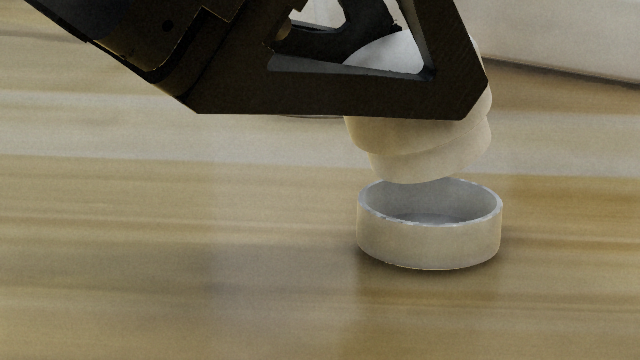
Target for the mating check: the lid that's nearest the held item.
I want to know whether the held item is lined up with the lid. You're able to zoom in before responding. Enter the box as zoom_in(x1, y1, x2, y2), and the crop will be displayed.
zoom_in(250, 20, 550, 320)
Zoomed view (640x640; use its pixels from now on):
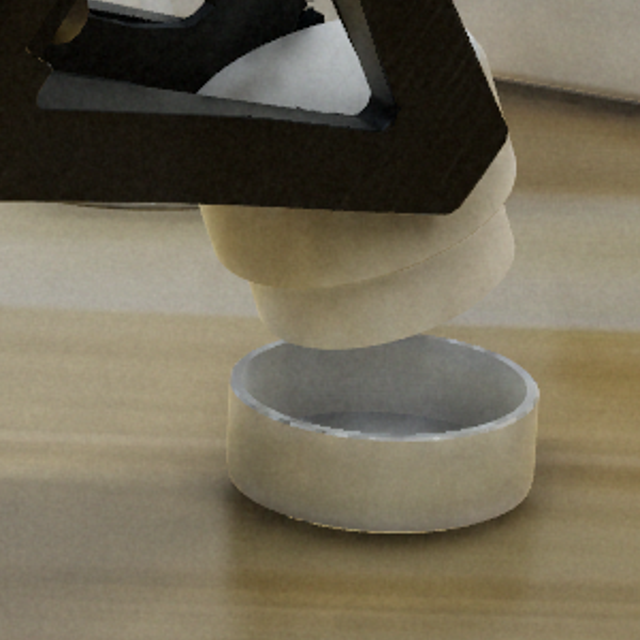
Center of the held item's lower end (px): (386, 276)
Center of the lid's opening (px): (384, 382)
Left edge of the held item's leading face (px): (258, 304)
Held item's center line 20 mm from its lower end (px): (338, 119)
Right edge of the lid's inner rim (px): (527, 390)
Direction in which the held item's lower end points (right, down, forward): [0.28, 0.84, 0.47]
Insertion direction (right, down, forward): [-0.03, 0.94, 0.34]
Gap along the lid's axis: 10.1 mm
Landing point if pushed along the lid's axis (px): (381, 363)
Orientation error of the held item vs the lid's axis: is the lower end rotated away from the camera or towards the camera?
Away
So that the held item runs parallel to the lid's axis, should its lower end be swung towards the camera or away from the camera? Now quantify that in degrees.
Towards, 10 degrees
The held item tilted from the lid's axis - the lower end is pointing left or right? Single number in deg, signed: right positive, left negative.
17
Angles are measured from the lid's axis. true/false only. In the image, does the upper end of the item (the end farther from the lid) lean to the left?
true
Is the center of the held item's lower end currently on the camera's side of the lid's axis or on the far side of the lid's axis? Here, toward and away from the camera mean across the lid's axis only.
Far side
